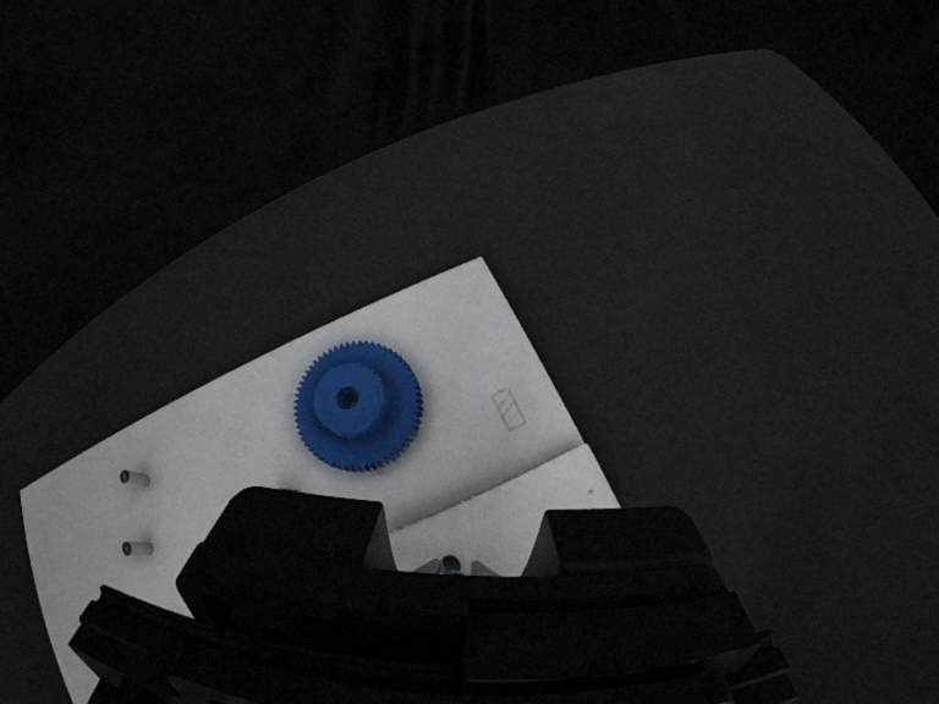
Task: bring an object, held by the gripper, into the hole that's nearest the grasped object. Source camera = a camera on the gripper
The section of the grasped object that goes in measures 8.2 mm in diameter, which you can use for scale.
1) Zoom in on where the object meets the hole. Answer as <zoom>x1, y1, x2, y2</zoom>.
<zoom>380, 520, 510, 650</zoom>
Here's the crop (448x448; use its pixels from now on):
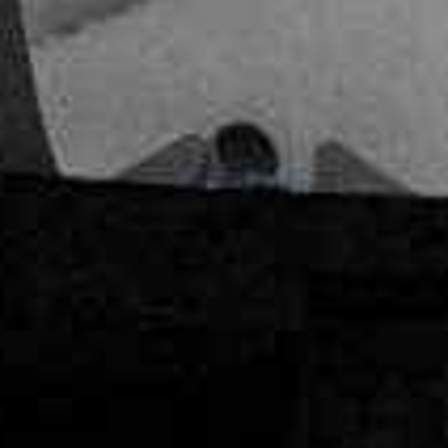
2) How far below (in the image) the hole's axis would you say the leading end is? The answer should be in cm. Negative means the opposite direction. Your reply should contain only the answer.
0.5
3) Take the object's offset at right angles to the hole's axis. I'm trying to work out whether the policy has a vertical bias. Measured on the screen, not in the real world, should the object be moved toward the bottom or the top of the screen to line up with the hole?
Top
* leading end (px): x=250, y=199
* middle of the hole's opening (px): x=239, y=159
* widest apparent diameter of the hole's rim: 75 px
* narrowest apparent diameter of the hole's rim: 71 px
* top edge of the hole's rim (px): x=239, y=123
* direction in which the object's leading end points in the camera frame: [-0.06, 0.36, 0.93]
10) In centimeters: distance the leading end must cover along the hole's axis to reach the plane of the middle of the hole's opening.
Hard to tell when looking along the axis: about 0 to 1.7 cm. A look from the side would settle it.
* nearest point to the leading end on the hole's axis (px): x=238, y=160
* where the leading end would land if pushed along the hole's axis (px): x=250, y=198
